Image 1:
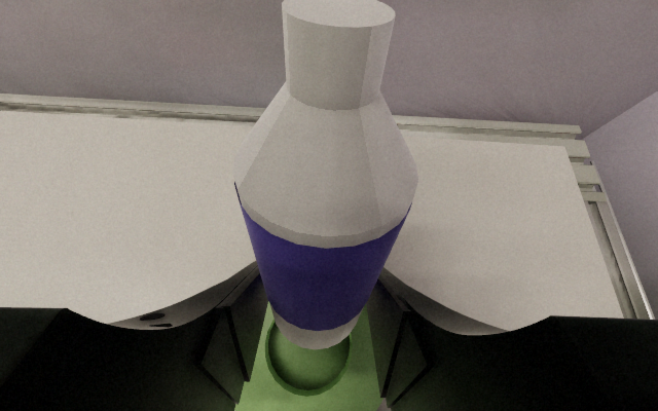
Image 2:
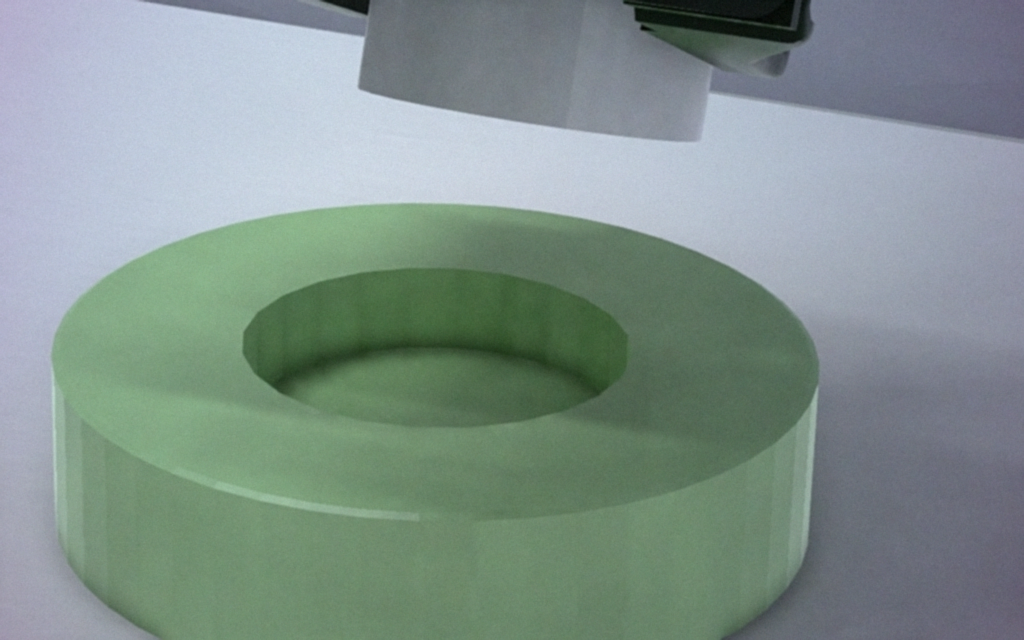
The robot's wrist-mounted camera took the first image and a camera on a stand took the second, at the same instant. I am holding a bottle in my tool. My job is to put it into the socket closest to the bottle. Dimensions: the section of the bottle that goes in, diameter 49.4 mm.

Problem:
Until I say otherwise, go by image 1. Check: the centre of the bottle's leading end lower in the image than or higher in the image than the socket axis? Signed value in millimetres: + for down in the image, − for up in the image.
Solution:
-25
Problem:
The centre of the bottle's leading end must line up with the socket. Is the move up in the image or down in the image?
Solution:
down
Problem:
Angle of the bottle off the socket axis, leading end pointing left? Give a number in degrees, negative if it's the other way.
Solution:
1.2
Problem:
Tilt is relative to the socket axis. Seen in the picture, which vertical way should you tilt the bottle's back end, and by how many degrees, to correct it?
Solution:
Down, 18.7°
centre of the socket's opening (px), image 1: (308, 344)
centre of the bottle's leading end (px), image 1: (316, 301)
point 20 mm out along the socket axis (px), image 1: (308, 348)
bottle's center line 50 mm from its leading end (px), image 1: (319, 258)
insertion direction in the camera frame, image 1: [-0.04, 0.36, 0.93]
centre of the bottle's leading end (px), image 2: (528, 113)
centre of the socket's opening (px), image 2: (436, 344)
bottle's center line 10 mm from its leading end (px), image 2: (539, 44)
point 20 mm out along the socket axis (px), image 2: (439, 212)
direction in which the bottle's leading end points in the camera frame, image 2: [-0.15, 0.98, 0.11]
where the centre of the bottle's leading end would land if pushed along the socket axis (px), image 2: (523, 284)
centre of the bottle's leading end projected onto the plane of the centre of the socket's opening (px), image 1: (316, 302)
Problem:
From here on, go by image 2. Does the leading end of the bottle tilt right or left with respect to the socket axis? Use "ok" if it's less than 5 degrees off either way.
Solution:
left
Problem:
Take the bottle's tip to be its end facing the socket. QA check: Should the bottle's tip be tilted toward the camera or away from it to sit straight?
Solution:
The tip should be tilted 17.3° away from the camera.
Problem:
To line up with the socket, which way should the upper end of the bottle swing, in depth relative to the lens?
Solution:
Toward the lens
